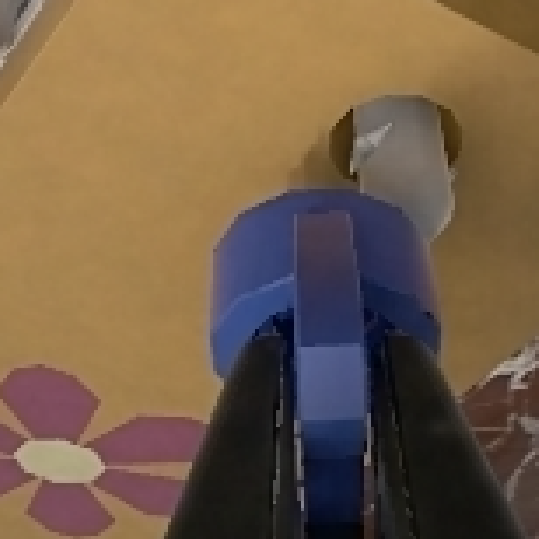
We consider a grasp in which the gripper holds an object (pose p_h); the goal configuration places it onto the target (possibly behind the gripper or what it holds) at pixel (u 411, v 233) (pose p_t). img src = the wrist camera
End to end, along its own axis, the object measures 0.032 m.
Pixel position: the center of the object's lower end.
[321, 263]

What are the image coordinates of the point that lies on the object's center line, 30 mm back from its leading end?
[334, 508]

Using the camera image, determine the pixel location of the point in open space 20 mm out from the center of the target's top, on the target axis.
[432, 396]

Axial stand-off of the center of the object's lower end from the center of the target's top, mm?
1.1 mm

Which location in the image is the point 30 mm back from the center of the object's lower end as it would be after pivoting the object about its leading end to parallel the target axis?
[335, 524]

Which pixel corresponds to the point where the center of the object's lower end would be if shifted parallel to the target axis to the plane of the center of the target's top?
[321, 255]

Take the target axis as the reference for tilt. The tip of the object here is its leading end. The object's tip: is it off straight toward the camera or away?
Away, by 5.4°.

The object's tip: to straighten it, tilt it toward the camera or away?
Toward, by 5.4°.
